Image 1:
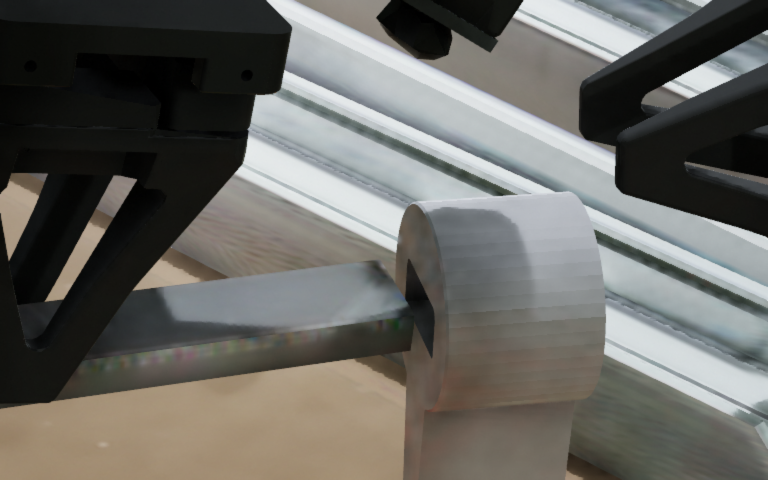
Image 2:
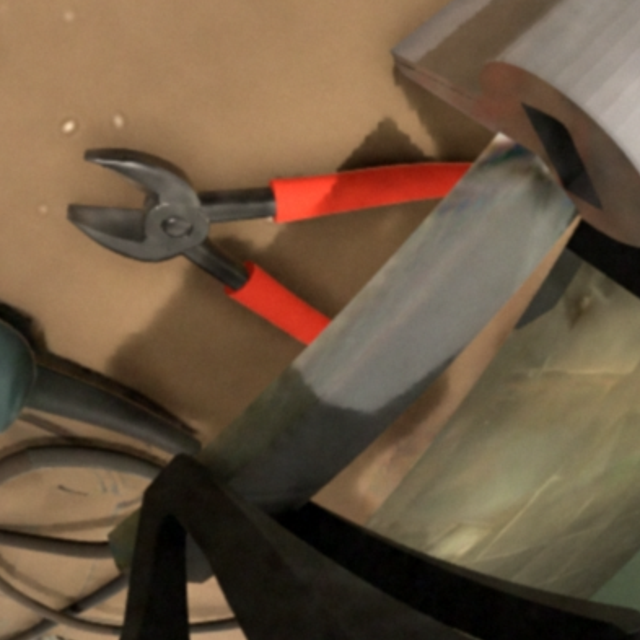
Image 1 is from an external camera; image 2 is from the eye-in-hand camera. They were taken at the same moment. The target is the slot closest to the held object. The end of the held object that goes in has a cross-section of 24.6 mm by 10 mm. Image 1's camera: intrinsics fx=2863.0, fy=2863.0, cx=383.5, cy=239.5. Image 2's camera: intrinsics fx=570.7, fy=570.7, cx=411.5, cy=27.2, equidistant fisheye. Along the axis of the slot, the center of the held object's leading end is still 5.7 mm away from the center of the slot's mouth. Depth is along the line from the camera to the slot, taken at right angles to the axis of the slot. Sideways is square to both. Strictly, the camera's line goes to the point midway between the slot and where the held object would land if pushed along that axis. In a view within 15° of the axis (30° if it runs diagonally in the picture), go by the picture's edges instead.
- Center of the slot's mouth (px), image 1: x=419, y=306
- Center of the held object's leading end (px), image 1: x=394, y=302
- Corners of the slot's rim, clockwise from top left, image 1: x=407, y=254, x=435, y=312, x=432, y=360, x=404, y=301
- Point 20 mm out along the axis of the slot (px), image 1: x=336, y=313
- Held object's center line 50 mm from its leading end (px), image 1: x=193, y=329
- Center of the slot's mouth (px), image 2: x=564, y=159
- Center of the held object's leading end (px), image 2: x=544, y=176
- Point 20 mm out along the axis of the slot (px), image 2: x=489, y=231
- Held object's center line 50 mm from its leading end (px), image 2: x=367, y=375
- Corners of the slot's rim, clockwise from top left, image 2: x=519, y=100, x=564, y=122, x=606, y=214, x=564, y=189
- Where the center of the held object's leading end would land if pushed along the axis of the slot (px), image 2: x=564, y=156
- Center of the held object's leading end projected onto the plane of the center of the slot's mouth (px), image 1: x=418, y=301
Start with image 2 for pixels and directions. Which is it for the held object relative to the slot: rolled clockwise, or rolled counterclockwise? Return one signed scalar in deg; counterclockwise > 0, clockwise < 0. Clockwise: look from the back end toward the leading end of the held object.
-6
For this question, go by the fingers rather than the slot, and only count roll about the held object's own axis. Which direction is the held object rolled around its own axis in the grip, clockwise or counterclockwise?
Clockwise
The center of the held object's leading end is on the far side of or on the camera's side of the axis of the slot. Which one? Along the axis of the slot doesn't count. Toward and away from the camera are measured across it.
Camera's side
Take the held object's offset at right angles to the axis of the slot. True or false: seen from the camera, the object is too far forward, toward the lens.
True
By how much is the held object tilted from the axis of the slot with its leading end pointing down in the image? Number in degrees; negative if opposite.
-8
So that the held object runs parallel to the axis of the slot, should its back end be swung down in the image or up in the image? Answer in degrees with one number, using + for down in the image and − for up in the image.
-8
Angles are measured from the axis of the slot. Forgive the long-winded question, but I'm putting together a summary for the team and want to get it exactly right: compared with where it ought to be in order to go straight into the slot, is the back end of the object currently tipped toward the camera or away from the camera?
Away
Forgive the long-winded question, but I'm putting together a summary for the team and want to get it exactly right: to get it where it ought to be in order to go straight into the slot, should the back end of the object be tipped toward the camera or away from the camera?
Toward
